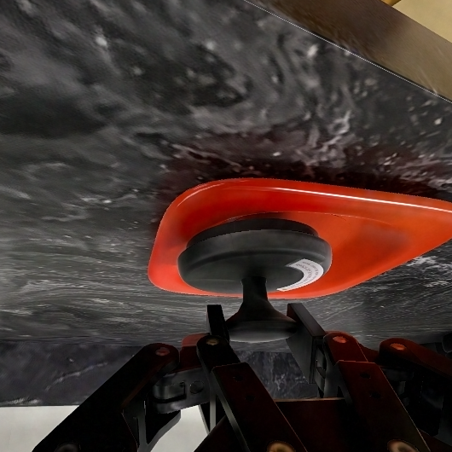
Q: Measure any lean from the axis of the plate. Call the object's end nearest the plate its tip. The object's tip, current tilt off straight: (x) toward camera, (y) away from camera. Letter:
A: x
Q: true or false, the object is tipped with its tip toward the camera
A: true
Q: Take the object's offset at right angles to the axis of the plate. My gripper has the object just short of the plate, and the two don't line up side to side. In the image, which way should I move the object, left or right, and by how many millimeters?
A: Right, 14.7 mm
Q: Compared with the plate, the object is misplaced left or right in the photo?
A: Left
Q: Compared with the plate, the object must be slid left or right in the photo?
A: Right
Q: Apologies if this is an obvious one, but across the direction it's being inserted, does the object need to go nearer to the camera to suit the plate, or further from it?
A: further
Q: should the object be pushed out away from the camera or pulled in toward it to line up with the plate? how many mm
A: pushed out away from the camera, 34.4 mm
